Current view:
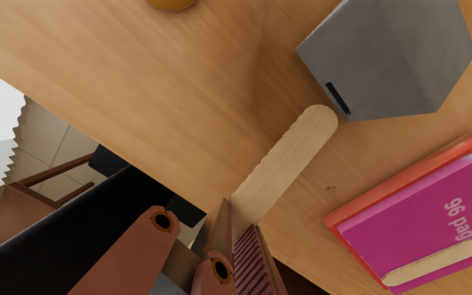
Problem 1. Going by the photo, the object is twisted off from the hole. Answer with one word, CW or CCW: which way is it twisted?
CCW
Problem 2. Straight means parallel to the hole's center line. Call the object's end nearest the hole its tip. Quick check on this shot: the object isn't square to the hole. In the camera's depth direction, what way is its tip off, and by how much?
Toward the camera, 5.9°
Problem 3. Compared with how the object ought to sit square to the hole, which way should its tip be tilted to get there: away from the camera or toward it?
Away from the camera
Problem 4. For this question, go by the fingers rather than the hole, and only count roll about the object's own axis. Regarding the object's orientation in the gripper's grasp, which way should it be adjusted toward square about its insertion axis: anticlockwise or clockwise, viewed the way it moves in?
Clockwise
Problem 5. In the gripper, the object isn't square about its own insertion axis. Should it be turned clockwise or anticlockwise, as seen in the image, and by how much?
clockwise, 10.3°
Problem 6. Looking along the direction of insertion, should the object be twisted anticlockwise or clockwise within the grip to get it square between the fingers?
clockwise
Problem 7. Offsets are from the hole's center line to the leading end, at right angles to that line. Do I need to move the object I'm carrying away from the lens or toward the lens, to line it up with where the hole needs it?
I need to move it toward the lens.
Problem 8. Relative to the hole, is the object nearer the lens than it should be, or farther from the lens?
Farther
